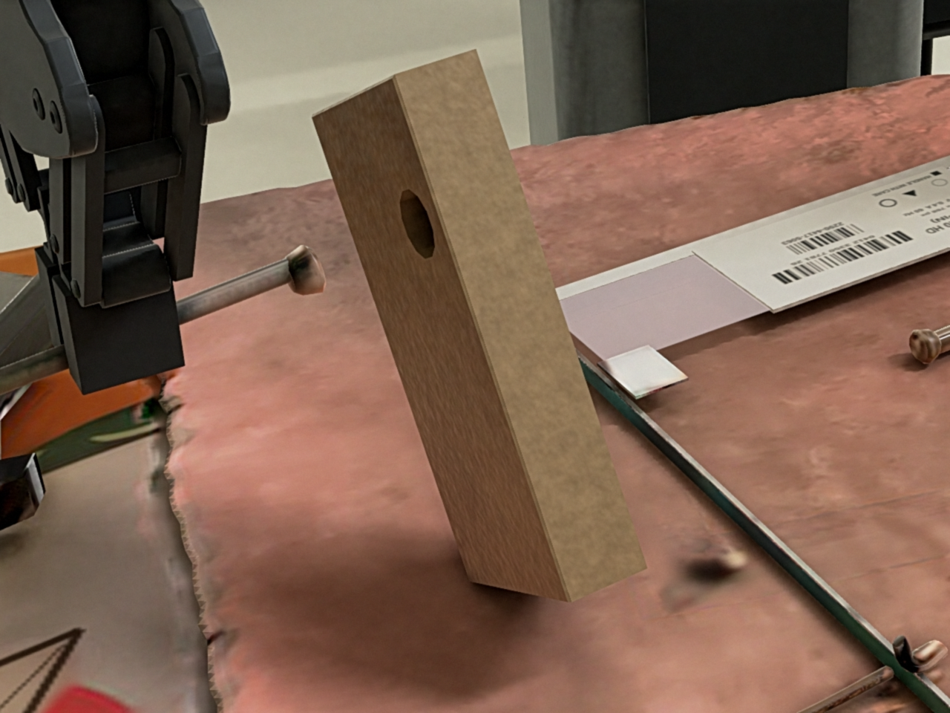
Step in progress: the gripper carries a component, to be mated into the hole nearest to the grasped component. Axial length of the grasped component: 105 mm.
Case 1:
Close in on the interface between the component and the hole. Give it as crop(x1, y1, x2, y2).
crop(110, 90, 530, 510)
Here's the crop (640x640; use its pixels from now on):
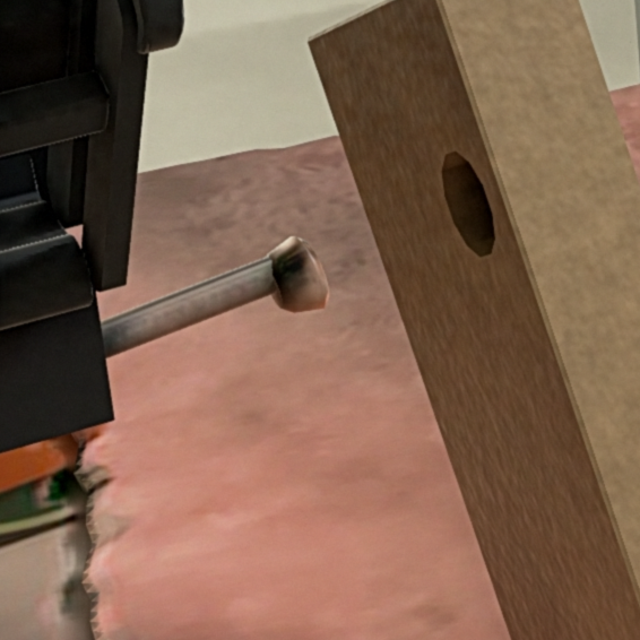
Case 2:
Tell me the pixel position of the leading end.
(316, 269)
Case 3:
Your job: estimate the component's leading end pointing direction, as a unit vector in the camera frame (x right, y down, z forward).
[0.88, -0.37, 0.29]
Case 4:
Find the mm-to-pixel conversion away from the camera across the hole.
3.1
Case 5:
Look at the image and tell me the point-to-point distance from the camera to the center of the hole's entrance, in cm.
33.9 cm
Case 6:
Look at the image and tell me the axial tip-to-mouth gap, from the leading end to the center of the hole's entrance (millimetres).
17.8
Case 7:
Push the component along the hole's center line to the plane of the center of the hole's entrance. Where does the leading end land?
(449, 222)
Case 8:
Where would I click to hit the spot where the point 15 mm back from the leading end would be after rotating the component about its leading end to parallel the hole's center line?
(199, 309)
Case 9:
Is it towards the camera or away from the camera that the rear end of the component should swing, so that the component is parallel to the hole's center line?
Towards
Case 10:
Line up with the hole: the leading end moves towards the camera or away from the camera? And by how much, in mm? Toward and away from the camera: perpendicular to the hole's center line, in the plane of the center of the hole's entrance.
7.6 mm towards
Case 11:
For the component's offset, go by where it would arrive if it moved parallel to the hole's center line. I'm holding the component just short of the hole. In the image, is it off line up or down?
down
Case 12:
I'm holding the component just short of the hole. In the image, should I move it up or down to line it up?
up
